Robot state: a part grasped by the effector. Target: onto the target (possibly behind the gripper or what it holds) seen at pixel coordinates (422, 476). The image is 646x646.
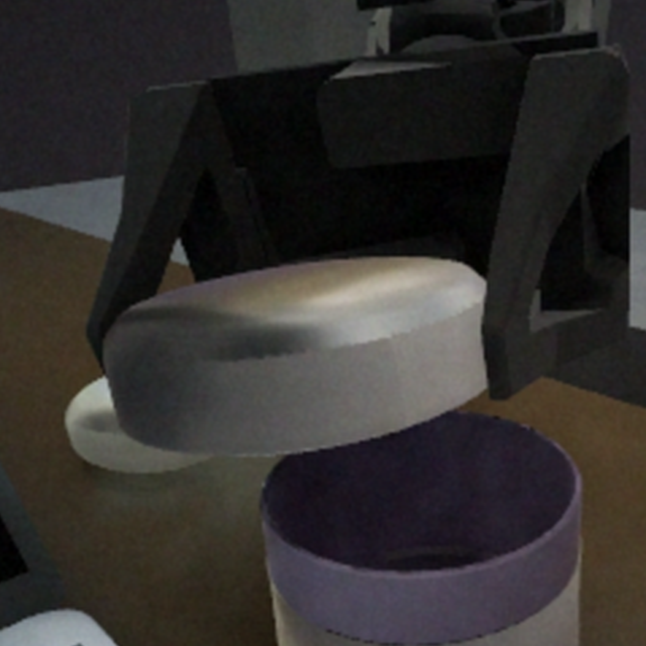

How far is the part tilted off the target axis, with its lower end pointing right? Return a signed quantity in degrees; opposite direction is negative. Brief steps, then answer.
Lower end at (318, 383)
10 mm back along its center line: (309, 332)
If it were straight, that would be at (312, 333)
The difference has a component of 3.4 px left
At about 5.52 px/mm, that's 3.4 / 5.52 = 0.6 mm
Its rear end leans asin(0.6 / 10) = 3° that way, so its lower end points right
Answer: 3

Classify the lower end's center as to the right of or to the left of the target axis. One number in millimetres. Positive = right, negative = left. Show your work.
Lower end at (318, 383), target at (422, 476)
Gap along the axis ≈ 19.2 mm
Pushed straight on, it lands at (329, 471)
Its miss has a component of 91.6 px left
Scale that way ≈ 5.02 px/mm
Offset = 91.6 / 5.02 = 18.2 mm
Answer: -18.2

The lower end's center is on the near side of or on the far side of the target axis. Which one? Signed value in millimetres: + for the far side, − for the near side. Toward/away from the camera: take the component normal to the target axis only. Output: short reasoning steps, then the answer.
Lower end at (318, 383), target at (422, 476)
Gap along the axis ≈ 19.2 mm
Pushed straight on, it lands at (329, 471)
Its miss has a component of 14.3 px to the far side
Scale that way ≈ 2.48 px/mm
Offset = 14.3 / 2.48 = 5.8 mm
Answer: 5.8

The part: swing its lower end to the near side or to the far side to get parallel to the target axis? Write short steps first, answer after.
If it were straight, the part would be seen about 67° from end-on
It's seen about 73° from end-on
Its rear end leans 73 - 67 = 6° to the far side, so its lower end points to the near side
Answer: Far side

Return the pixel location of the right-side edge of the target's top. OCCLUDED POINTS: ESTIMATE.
(577, 461)

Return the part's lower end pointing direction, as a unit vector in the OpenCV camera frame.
[0.09, 0.91, 0.40]

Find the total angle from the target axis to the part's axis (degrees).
6°
